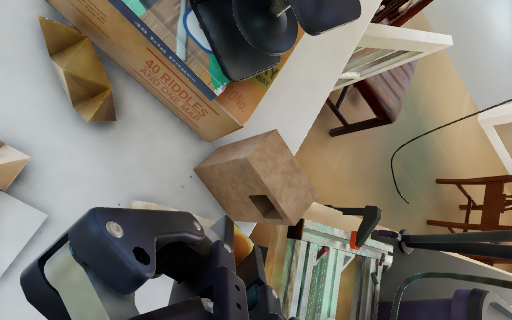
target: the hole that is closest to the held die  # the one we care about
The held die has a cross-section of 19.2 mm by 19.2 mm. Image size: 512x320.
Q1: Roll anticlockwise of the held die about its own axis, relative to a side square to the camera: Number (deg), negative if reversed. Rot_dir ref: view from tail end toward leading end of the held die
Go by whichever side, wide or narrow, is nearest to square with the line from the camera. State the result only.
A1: -21

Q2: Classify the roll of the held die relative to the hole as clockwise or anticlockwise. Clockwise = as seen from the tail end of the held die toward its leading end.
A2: anticlockwise

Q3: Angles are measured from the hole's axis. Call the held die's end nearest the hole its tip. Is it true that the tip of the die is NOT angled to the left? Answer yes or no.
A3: yes

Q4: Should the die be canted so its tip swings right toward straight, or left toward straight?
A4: Left

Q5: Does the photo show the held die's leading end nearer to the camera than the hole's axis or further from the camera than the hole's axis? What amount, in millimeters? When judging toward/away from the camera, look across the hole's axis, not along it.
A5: nearer, 5.3 mm

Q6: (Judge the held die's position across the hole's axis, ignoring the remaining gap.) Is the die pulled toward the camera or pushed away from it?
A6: pulled

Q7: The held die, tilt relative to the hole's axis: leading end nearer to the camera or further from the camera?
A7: nearer

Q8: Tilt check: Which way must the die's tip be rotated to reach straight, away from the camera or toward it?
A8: The tip must be rotated 23° away from the camera.

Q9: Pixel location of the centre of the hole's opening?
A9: (265, 207)

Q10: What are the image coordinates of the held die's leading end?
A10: (243, 232)

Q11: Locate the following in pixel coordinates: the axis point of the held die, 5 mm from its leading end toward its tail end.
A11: (236, 238)

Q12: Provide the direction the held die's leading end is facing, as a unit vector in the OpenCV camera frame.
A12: [0.72, -0.68, 0.14]

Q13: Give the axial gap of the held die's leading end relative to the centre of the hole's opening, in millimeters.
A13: 24.2 mm

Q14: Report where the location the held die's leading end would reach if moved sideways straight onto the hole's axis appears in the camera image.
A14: (240, 234)

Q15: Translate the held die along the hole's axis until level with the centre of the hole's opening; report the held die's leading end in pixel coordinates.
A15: (267, 204)

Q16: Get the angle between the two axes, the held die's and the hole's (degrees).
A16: 23°
